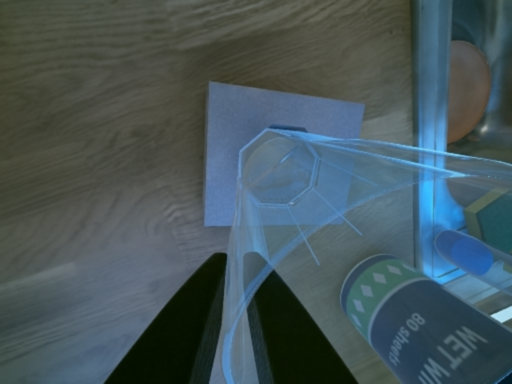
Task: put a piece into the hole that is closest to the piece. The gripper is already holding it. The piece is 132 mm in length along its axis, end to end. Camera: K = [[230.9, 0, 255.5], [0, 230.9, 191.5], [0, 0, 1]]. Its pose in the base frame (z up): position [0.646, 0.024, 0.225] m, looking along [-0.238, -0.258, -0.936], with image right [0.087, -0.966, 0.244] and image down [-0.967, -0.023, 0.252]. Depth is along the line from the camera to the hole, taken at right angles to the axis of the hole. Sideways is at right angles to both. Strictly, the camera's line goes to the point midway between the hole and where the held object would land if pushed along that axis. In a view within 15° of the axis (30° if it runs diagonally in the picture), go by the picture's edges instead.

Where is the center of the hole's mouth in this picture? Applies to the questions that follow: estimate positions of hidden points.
(283,167)

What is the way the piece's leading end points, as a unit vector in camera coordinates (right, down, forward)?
[-0.13, -0.37, 0.92]

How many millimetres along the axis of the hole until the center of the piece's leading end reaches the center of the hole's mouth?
11.7 mm

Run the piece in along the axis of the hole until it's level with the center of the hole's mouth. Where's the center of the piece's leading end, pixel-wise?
(272,167)

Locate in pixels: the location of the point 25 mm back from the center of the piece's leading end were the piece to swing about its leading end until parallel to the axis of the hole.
(289,175)

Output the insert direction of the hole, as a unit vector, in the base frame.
[0.00, 0.00, -1.00]

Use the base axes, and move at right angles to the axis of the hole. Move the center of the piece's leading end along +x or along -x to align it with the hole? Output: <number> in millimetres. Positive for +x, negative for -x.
0.2

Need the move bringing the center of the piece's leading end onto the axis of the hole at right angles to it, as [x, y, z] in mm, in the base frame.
[0.2, -9.8, 0.0]

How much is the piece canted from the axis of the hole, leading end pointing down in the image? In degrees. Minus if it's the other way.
-9

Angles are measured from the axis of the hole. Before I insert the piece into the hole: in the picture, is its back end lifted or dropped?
Dropped

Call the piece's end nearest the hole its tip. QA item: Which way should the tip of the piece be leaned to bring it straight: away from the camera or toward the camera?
The tip should be leaned 3° toward the camera.

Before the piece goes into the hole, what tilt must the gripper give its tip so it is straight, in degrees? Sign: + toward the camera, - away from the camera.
+3°

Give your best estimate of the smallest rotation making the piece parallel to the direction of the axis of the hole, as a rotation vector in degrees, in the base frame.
[6, 7, 0]

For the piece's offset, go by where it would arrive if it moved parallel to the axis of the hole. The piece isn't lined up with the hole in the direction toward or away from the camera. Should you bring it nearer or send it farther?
Farther

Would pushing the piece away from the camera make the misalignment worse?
No

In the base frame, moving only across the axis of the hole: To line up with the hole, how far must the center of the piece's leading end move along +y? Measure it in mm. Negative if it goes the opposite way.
-9.8
